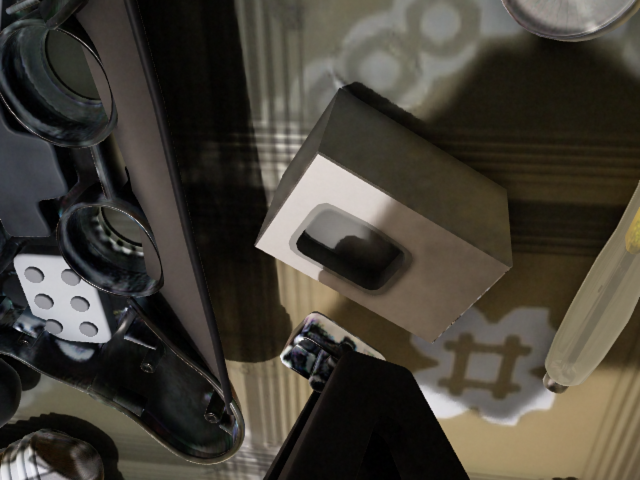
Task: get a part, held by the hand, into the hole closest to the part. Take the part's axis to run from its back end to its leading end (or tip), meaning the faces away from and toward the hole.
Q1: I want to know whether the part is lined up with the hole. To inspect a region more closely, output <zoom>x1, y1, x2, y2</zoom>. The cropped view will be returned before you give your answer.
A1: <zoom>240, 140, 490, 390</zoom>
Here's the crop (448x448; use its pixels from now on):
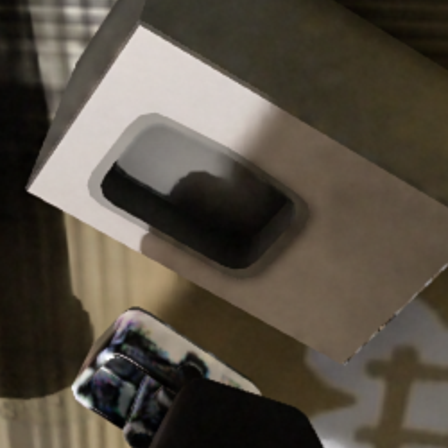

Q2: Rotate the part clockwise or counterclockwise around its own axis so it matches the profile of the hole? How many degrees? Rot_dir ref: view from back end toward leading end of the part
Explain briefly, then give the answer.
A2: Across its leading end, its midline runs from [107, 324] to [246, 414]
Matched to the hole, that would run from [107, 325] to [246, 414]
So it's rolled about 0°
Answer: 0 degrees

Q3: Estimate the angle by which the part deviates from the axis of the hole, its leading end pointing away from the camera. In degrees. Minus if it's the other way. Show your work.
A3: Leading end at [177, 370]
10 mm back along its center line: [153, 433]
If it were straight, that would be at [163, 436]
The difference has a component of 0.1 px closer to the camera
At about 6.28 px/mm, that's 0.1 / 6.28 = 0.0 mm
Its back end leans asin(0.0 / 10) = 0° that way
Answer: 0

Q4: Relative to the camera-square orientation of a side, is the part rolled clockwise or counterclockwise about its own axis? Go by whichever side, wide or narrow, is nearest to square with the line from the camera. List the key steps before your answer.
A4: Across its leading end, its midline runs from [107, 324] to [246, 414]
Square to the camera, that would run from [99, 339] to [256, 400]
So it's rolled about 17° clockwise
Answer: clockwise

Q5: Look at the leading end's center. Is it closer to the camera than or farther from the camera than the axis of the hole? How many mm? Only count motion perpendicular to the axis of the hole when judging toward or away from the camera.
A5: farther, 10.2 mm

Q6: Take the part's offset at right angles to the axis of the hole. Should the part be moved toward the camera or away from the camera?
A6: toward the camera

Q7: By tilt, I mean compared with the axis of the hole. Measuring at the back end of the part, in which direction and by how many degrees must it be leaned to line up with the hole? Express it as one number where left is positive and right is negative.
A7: -7°

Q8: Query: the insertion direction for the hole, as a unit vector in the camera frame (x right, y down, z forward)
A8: [0.17, -0.59, 0.79]

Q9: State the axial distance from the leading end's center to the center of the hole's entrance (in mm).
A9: 18.8 mm

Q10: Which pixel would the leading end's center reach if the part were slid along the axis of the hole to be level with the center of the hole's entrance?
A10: [199, 263]
